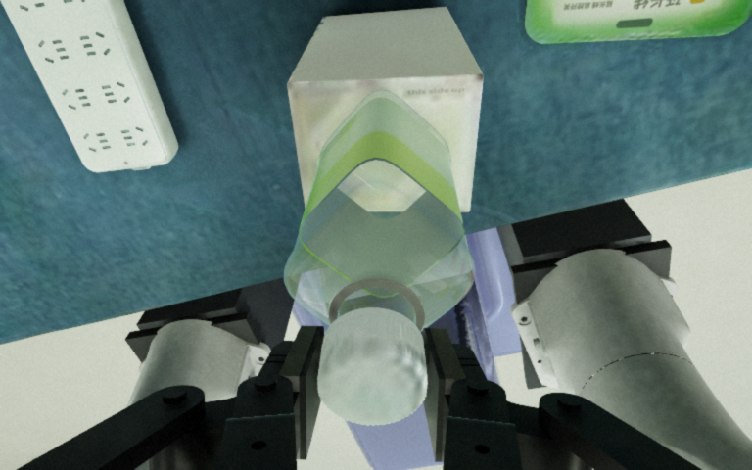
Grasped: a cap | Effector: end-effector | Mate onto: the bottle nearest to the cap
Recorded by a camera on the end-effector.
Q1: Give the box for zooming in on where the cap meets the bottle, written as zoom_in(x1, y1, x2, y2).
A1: zoom_in(280, 240, 470, 430)
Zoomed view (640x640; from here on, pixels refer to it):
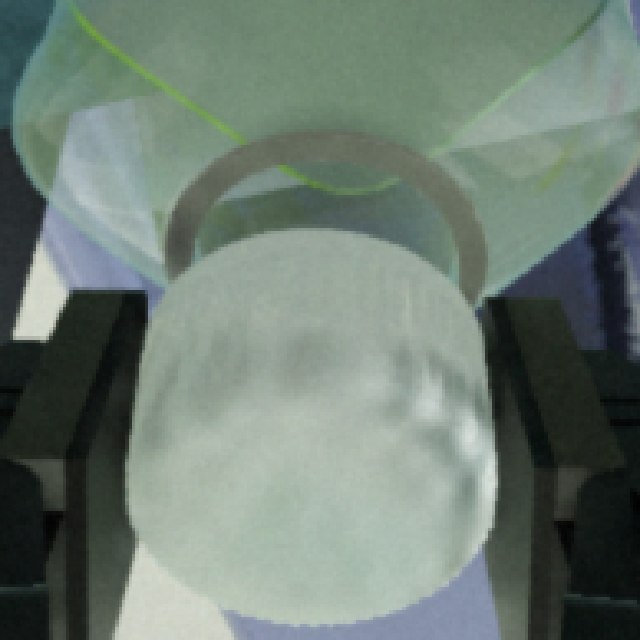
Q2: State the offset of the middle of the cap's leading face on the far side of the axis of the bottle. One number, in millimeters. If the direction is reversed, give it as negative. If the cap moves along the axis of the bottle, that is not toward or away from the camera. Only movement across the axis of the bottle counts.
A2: 1.8
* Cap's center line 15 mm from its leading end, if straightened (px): (307, 490)
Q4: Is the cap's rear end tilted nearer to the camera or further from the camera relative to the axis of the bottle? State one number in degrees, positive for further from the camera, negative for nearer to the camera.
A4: -3
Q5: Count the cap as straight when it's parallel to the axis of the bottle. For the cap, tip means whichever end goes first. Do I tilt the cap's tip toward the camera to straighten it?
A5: Yes.
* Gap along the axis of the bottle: 11.3 mm
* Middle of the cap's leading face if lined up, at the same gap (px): (321, 348)
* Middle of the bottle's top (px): (325, 264)
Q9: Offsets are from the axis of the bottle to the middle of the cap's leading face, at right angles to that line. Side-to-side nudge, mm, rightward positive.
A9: 0.6 mm
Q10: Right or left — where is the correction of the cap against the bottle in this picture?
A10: Right
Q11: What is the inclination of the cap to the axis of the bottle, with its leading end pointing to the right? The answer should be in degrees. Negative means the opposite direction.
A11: -1
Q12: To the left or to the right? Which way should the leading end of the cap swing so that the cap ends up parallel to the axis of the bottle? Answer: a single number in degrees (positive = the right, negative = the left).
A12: 1
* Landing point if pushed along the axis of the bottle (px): (318, 277)
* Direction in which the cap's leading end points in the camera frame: [0.01, -0.50, 0.86]
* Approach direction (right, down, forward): [0.03, -0.55, 0.84]
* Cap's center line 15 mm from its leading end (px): (311, 484)
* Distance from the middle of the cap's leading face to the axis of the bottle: 1.9 mm
